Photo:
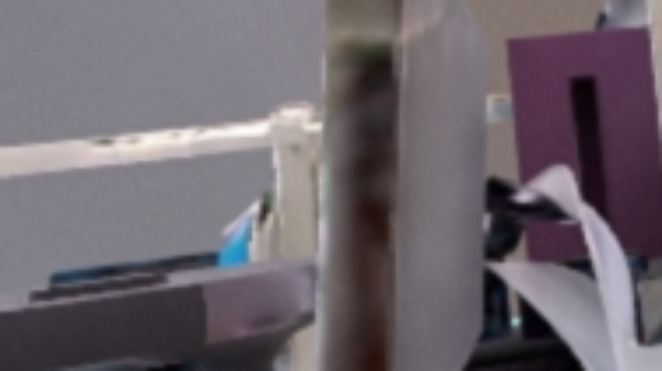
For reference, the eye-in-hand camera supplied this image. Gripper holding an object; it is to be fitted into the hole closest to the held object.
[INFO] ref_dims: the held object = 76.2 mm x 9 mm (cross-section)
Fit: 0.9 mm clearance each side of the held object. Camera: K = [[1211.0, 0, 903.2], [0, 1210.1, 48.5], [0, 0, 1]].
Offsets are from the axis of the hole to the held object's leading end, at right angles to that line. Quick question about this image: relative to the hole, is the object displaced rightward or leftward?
It's displaced leftward.
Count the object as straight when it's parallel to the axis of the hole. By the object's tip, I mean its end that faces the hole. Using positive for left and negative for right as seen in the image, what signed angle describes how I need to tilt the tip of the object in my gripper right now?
-4°
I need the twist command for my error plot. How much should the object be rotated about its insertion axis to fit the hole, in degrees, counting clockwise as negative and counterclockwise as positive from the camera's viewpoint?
6°
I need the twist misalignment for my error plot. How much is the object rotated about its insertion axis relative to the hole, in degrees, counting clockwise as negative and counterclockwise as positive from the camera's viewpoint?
-6°
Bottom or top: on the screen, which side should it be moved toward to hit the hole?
top
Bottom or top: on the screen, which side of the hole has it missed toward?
bottom
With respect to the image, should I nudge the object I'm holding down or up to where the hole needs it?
up
